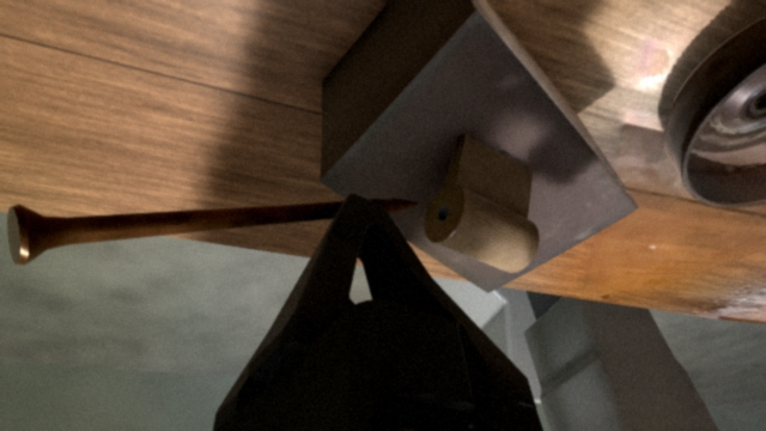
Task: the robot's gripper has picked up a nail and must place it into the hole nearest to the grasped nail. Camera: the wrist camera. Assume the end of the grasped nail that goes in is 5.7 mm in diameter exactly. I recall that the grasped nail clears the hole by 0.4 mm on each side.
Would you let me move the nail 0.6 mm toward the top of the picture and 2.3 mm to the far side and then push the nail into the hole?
Not yet. That move goes the wrong way. Swing the nail's tail end 17° toward the top of the picture and 25° to the far side, pivoting on its leading end. Shift the nail 0.6 mm toward the top of the picture and 2.3 mm to the near side. Then push it straight in.
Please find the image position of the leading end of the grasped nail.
(416, 203)
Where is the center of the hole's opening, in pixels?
(443, 213)
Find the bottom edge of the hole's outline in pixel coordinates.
(440, 220)
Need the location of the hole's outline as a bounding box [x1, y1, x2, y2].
[438, 205, 448, 220]
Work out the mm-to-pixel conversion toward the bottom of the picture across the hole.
2.4
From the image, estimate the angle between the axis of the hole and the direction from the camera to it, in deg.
56
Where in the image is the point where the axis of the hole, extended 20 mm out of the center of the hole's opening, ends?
(404, 196)
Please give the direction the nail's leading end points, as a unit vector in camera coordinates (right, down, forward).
[0.67, -0.07, 0.74]
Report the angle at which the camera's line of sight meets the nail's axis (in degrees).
38
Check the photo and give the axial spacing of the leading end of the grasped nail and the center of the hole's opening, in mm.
12.2
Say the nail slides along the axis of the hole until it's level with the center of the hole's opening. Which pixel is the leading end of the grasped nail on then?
(439, 213)
